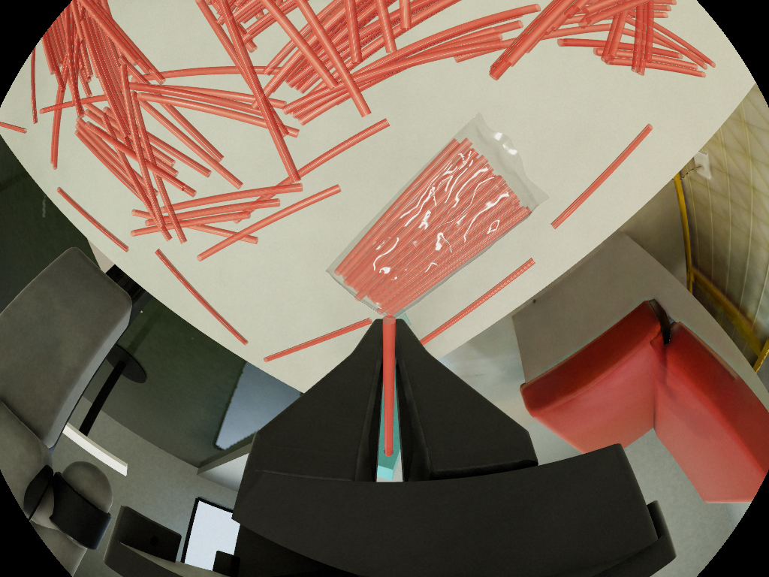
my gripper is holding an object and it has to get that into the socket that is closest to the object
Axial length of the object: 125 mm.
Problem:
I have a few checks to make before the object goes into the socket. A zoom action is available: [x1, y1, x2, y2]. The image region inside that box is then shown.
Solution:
[340, 410, 440, 510]
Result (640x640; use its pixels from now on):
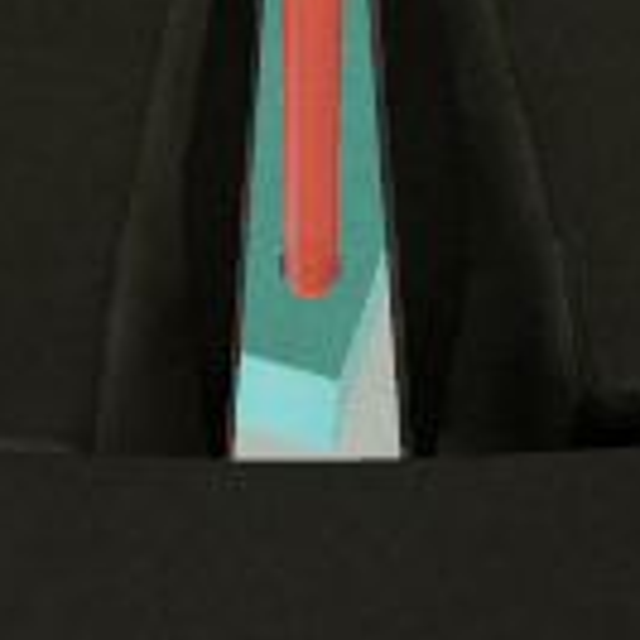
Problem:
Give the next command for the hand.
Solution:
Move the object 2 mm away from the camera. Then push it straight in.
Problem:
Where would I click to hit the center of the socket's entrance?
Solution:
(310, 265)
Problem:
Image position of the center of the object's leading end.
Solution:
(310, 273)
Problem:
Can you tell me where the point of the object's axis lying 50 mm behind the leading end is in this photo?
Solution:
(311, 57)
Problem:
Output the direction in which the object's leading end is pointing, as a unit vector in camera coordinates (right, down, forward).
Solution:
[0.01, 0.82, 0.57]
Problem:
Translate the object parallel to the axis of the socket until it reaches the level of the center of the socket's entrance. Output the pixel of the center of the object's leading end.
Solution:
(310, 284)
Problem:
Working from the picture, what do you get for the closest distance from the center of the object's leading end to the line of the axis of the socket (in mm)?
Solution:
2 mm
